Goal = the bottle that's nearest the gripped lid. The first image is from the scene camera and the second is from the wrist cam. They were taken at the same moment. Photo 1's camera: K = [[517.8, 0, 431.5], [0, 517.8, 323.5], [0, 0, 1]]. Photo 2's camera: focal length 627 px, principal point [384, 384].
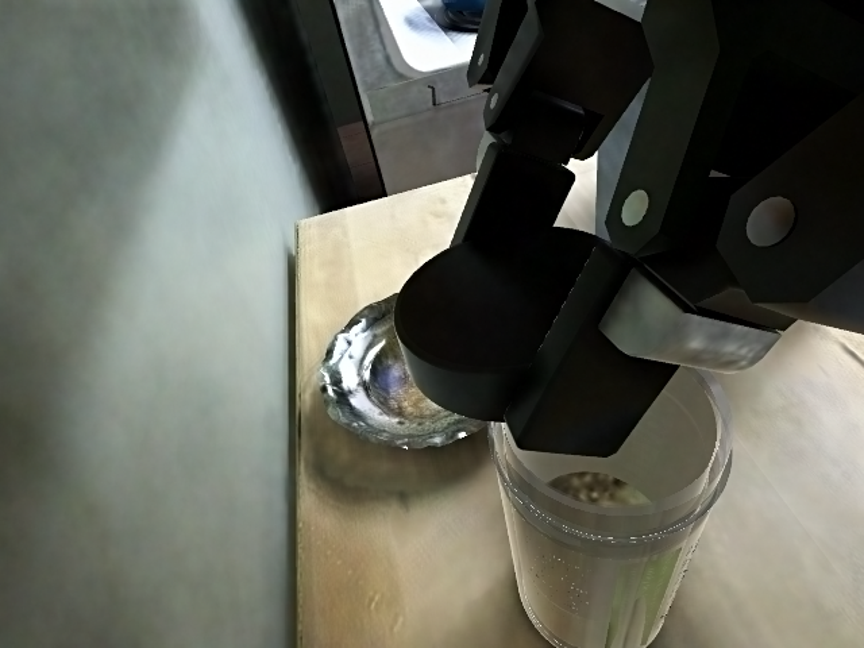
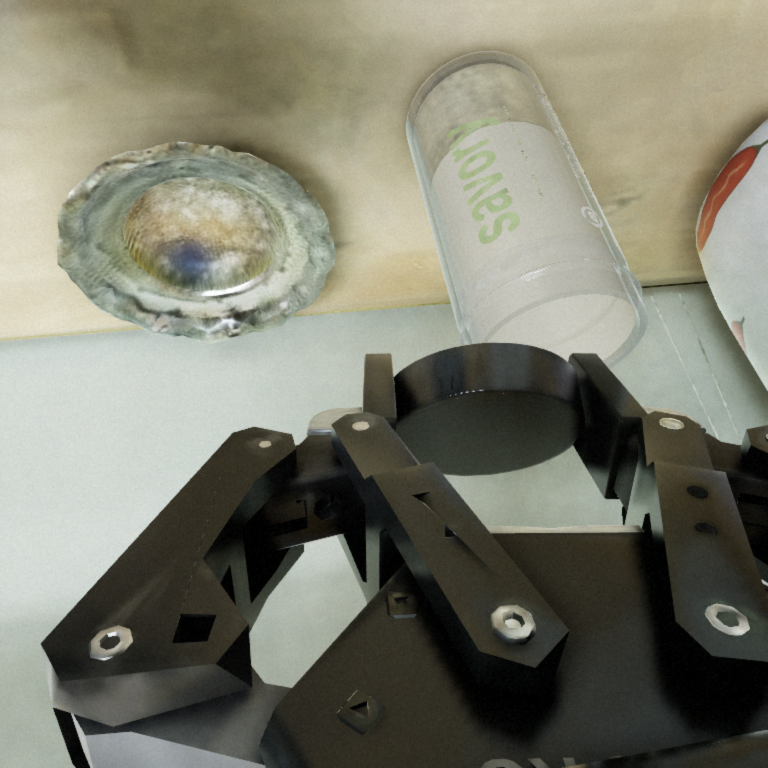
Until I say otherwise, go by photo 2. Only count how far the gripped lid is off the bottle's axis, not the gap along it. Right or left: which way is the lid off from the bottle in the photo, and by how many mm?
Left, 22.9 mm
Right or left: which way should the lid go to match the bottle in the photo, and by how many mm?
Right, 22.9 mm
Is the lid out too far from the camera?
Yes
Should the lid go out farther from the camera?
No
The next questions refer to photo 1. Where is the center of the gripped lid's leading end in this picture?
[517, 333]
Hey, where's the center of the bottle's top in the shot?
[604, 405]
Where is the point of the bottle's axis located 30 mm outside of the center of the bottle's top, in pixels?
[614, 294]
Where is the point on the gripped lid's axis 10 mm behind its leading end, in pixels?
[510, 297]
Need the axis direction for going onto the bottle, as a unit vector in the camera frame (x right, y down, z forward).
[0.18, 0.70, 0.69]
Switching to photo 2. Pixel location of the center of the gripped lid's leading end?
[479, 395]
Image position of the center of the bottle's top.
[558, 347]
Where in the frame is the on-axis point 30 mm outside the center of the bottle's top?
[596, 451]
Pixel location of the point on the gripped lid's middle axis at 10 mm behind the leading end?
[483, 429]
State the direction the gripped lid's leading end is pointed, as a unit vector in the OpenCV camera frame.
[-0.03, -0.86, 0.51]
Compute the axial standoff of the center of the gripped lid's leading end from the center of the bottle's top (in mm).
5.3
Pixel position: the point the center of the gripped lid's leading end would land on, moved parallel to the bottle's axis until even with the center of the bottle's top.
[474, 379]
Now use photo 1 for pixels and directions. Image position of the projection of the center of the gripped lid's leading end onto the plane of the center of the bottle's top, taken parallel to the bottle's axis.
[518, 349]
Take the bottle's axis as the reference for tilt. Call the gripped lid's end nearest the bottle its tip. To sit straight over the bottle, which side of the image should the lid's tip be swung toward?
Left
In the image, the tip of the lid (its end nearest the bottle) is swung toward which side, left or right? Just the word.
right
